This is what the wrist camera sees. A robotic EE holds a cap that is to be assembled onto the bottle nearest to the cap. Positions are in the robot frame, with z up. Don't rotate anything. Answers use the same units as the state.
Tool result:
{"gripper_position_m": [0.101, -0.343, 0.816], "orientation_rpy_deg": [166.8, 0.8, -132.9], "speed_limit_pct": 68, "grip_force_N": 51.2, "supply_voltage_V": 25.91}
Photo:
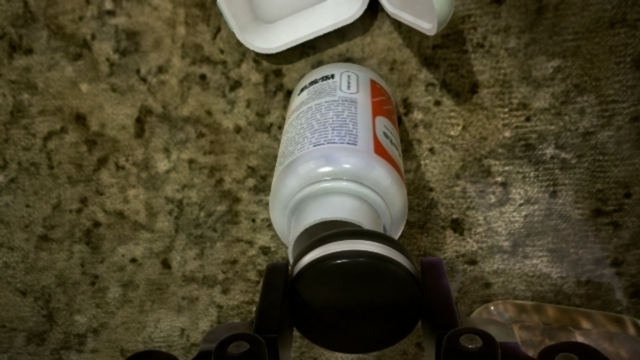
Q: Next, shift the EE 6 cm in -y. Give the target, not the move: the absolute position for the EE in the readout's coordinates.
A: [0.101, -0.403, 0.816]

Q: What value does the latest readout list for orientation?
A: [166.8, 0.8, -132.9]
